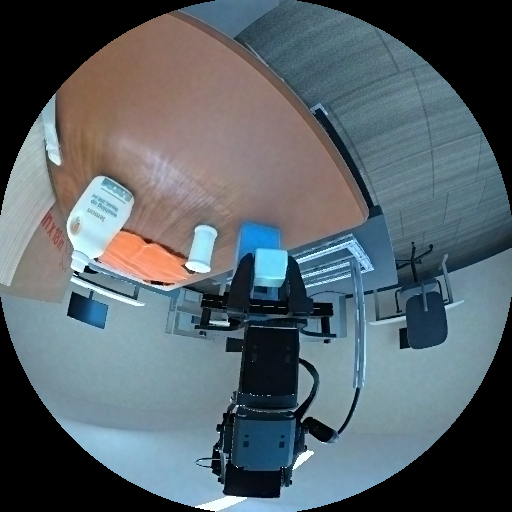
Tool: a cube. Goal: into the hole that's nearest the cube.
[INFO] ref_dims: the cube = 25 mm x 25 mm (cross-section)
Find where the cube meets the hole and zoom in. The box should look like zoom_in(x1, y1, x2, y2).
zoom_in(230, 230, 330, 330)
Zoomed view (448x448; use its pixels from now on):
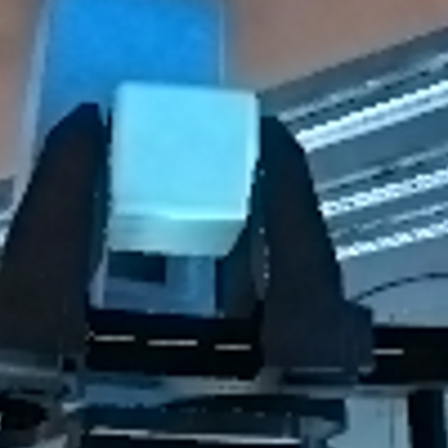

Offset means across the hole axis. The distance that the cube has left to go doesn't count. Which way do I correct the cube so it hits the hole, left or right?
left

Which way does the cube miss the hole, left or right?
right

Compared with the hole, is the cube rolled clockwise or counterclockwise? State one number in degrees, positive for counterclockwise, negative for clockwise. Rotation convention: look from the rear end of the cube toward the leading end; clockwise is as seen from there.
1

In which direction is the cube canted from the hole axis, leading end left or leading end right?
Right

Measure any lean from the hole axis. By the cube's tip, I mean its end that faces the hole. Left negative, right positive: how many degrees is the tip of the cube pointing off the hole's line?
14°

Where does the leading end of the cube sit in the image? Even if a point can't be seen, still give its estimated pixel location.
(173, 194)

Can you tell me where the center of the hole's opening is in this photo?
(126, 214)

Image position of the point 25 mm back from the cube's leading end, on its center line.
(185, 146)

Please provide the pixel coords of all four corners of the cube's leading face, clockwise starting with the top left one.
(115, 131), (236, 140), (233, 259), (105, 250)

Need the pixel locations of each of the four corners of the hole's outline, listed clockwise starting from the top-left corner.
(68, 141), (192, 164), (186, 287), (53, 268)

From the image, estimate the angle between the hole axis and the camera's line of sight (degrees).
23°

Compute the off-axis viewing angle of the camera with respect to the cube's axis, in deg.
19°

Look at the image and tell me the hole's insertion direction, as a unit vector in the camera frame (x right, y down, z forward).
[-0.26, 0.40, 0.88]

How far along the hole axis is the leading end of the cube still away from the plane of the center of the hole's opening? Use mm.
17 mm

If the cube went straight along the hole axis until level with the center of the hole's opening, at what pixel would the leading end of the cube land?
(148, 218)
